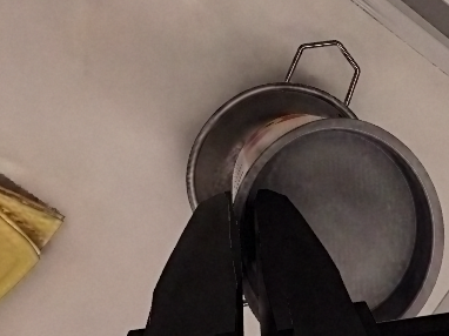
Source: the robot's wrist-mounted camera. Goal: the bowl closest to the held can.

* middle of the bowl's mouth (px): [283, 177]
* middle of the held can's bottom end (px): [299, 181]
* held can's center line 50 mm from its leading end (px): [334, 223]
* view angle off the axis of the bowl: 26°
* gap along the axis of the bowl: 13.3 mm
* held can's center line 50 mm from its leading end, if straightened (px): [328, 255]
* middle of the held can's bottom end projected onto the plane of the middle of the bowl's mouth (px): [294, 170]
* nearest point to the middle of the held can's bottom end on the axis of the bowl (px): [286, 189]
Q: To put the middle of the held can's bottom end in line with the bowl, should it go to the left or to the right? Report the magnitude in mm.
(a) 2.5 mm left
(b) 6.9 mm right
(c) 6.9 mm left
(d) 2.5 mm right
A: c
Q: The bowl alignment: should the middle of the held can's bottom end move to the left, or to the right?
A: left
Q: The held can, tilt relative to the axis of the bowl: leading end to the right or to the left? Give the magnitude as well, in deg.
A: left, 6°
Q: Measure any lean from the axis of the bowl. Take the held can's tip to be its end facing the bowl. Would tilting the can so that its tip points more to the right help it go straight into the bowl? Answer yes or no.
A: yes
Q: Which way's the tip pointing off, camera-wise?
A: Away from the camera.
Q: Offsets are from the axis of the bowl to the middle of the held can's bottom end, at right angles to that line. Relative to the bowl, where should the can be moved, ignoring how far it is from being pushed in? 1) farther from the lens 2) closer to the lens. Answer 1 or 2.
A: 1
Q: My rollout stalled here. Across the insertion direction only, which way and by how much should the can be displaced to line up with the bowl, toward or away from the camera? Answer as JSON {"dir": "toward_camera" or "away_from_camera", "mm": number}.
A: {"dir": "away_from_camera", "mm": 1.5}
